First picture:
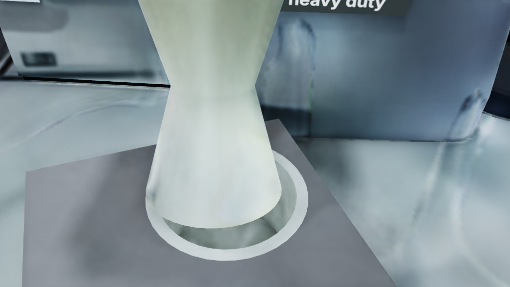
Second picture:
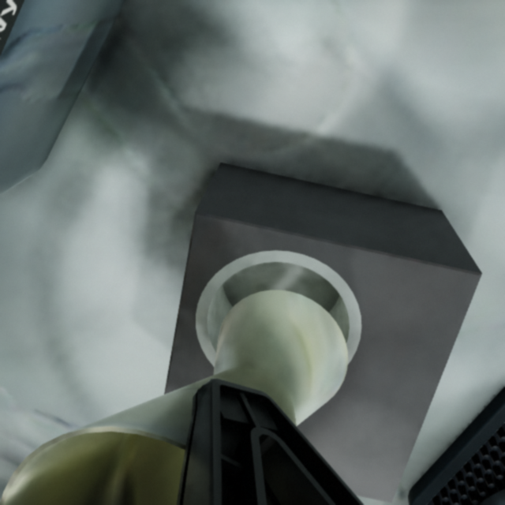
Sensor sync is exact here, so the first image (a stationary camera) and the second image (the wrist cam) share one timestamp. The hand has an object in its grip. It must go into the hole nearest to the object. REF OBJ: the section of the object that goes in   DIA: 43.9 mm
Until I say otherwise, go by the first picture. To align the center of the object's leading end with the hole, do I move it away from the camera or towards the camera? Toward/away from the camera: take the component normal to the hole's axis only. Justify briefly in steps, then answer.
The first picture: leading end at (214, 186), hole at (227, 191)
The second picture: leading end at (281, 353), hole at (277, 326)
Let g be the gap along the axis, d the offset away from the first picture's camera, and s the offset to the right in the first picture
s ≈ -4.4 mm
In the first picture it looks 1.9 mm out along the axis: 0.69 g + 0.73 d + 0.02 s = 1.9
In the second picture it looks 1.9 mm across the axis (right is positive): -0.91 d + 0.41 s = 1.9
Solving: g = 7.2 mm, d = -4.1 mm
So: away
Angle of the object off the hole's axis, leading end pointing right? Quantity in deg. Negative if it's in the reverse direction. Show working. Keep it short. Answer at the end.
Leading end at (214, 186)
50 mm back along its center line: (212, 32)
If it were straight, that would be at (208, 47)
The difference has a component of 3.6 px right
At about 3.82 px/mm, that's 3.6 / 3.82 = 0.9 mm
Its rear end leans asin(0.9 / 50) = 1° that way, so its leading end points left
So: -1
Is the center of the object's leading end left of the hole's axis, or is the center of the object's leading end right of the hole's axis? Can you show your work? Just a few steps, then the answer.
Leading end at (214, 186), hole at (227, 191)
Gap along the axis ≈ 7.1 mm
Pushed straight in, it lands at (215, 201)
Its miss has a component of 12.9 px left
Scale that way ≈ 2.93 px/mm
Offset = 12.9 / 2.93 = 4.4 mm
So: left
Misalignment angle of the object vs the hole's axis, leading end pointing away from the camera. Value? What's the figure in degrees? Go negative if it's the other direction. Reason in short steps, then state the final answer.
If it were straight, the object would be seen about 44° from end-on
It's seen about 58° from end-on
Its rear end leans 58 - 44 = 14° away from the camera, so its leading end points towards the camera
So: -14
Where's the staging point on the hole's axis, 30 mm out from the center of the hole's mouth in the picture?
(226, 123)
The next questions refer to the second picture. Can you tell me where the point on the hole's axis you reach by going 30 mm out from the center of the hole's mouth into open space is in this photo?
(273, 379)
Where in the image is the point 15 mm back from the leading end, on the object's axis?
(269, 373)
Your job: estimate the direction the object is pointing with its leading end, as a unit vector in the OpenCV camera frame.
[0.28, -0.26, 0.93]
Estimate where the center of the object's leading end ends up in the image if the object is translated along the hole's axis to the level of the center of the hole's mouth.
(281, 341)
